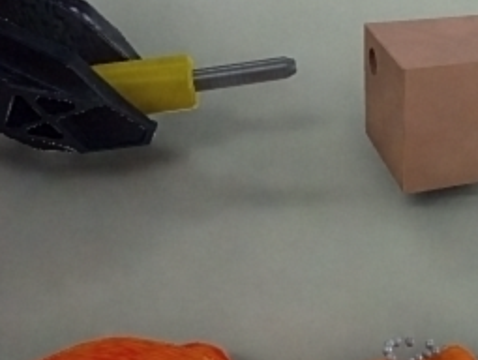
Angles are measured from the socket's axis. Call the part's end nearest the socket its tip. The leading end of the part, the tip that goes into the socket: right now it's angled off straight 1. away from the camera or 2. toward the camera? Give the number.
2
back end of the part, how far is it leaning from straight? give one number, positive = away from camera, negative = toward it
+8°
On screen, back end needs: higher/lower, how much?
Higher, 5°
